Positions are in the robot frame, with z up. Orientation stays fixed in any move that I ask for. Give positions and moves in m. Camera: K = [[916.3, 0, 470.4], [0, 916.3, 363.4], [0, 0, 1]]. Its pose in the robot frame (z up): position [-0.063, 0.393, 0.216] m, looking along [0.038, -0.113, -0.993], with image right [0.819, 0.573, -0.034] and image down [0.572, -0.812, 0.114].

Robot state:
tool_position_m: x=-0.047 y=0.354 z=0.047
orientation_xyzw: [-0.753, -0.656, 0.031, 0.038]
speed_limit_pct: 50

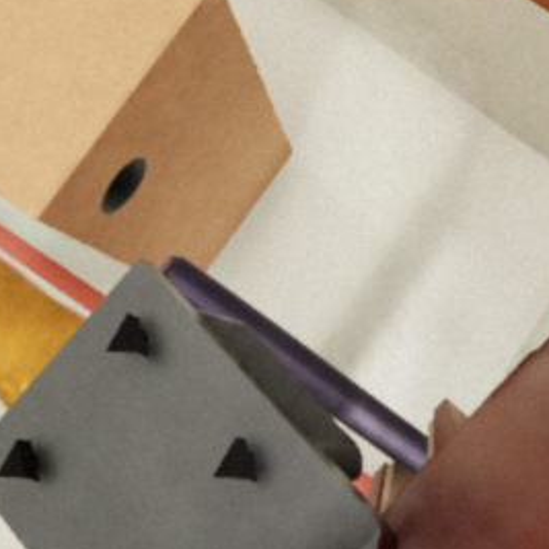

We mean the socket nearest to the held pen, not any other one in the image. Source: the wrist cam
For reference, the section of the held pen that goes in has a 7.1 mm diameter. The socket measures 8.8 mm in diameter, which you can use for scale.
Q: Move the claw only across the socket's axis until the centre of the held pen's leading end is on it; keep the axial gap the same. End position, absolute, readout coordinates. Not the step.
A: x=-0.047 y=0.361 z=0.046
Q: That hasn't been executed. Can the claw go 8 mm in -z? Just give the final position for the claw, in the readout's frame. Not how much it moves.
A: x=-0.047 y=0.354 z=0.039
